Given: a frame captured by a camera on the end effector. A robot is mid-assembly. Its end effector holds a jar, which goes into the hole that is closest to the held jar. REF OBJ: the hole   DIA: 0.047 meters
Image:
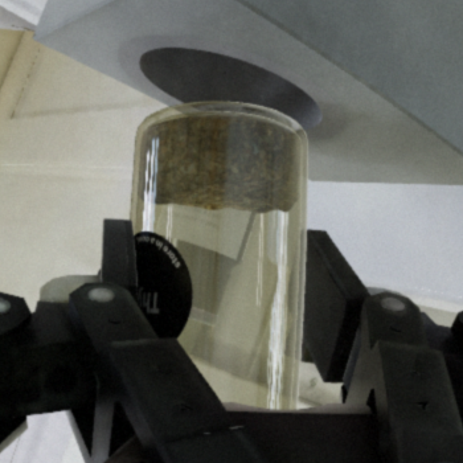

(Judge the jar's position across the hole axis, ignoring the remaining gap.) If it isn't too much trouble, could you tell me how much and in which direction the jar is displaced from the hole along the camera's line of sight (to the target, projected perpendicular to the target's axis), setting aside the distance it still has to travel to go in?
5.8 mm away from the camera
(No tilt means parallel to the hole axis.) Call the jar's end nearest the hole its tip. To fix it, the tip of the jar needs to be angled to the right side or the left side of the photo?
It needs to be angled to the right side.
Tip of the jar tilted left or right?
Left
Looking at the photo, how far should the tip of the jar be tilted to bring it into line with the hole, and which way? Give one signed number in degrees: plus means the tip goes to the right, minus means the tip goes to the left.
15°
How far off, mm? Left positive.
-0.7 mm
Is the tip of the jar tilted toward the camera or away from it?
away
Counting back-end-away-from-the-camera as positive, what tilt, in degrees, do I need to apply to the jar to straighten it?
2 degrees
